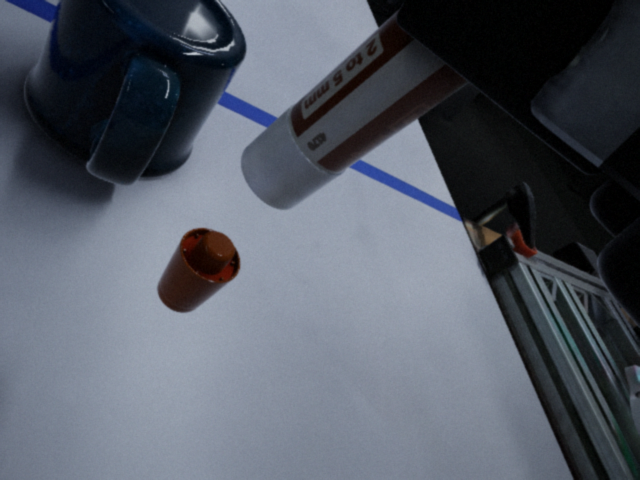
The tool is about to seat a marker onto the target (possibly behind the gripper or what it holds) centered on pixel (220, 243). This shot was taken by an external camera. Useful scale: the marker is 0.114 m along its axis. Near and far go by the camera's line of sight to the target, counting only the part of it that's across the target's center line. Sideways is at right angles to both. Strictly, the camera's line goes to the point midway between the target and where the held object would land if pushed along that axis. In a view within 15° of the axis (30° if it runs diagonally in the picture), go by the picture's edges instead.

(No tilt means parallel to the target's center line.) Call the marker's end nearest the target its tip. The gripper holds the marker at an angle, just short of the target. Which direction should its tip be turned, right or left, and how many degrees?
Right, 9 degrees

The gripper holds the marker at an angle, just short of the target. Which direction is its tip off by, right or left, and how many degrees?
Left, 9 degrees

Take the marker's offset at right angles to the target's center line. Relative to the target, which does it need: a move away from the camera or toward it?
away

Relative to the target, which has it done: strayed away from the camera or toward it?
toward

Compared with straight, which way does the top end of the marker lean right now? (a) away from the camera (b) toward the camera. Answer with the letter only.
b

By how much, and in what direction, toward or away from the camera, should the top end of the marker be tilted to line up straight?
4° away from the camera

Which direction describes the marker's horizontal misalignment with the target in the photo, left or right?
Left

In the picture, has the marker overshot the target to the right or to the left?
It has overshot to the left.
